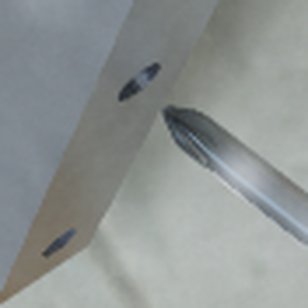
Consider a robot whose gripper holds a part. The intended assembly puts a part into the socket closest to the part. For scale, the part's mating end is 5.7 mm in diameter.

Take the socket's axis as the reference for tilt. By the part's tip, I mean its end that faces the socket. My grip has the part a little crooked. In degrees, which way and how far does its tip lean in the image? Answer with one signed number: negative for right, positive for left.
8°

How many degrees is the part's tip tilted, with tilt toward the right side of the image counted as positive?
-8°

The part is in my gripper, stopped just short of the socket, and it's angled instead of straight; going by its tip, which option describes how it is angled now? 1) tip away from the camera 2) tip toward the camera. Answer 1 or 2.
1

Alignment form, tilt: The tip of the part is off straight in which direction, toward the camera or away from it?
The tip is off straight by 22° away from the camera.

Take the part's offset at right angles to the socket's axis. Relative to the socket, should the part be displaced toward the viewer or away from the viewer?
Toward the viewer

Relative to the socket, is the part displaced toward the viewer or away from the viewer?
Away from the viewer
